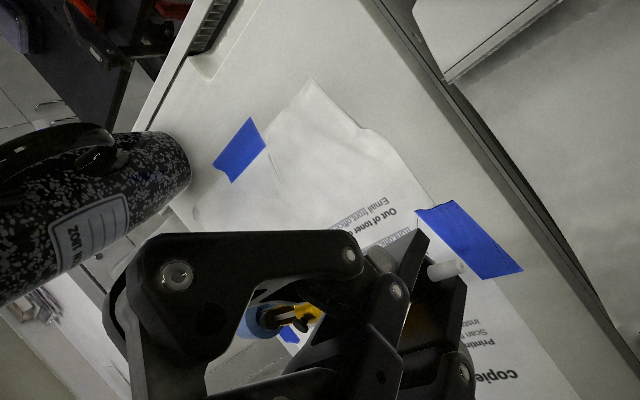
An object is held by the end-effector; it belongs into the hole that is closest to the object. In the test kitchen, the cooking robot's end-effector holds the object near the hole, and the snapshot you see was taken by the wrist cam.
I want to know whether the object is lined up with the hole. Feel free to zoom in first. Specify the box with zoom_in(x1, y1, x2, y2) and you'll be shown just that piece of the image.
zoom_in(230, 260, 330, 360)
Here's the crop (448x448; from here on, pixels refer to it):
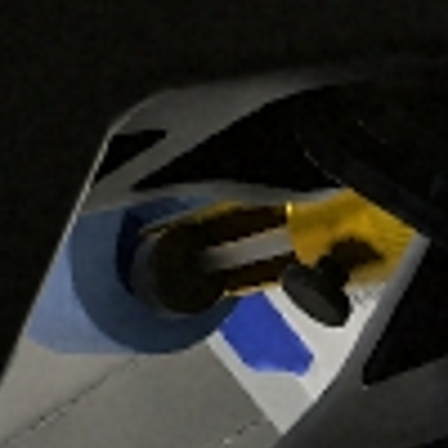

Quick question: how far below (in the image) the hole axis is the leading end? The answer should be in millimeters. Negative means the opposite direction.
4

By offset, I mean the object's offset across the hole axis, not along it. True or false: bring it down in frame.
False

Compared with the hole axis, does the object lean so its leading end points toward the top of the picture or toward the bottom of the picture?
down

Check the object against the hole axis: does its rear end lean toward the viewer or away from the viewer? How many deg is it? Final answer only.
away, 1°

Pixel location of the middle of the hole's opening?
(163, 248)

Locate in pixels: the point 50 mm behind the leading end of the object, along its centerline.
(290, 234)

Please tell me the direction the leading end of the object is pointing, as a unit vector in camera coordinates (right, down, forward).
[-0.49, 0.39, 0.78]

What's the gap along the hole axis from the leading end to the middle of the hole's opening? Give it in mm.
3 mm

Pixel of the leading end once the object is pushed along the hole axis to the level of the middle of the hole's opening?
(167, 269)

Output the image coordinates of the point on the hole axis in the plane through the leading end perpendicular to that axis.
(168, 247)
